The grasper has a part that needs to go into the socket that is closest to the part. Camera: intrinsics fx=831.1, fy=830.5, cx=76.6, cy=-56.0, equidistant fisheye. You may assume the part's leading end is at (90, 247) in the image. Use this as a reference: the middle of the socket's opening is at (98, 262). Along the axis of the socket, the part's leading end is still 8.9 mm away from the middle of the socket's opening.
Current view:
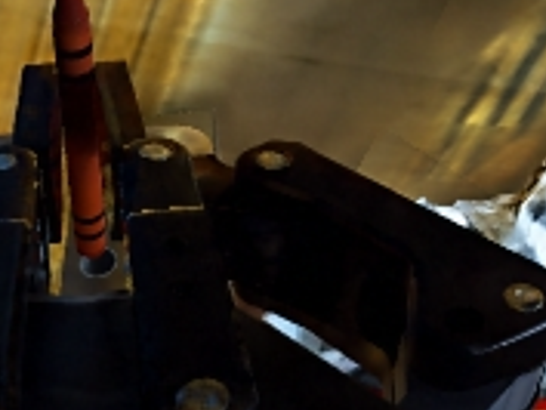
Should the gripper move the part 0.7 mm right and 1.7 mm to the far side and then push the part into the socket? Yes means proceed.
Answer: No. Swing the part's tail end 8 deg left and 3 deg to the far side, pivoting on its leading end. Then make that move, and slide it straight in.
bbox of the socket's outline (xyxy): [81, 248, 115, 276]
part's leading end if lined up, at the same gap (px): (91, 242)
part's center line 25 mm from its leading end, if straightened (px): (69, 184)
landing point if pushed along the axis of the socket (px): (97, 267)
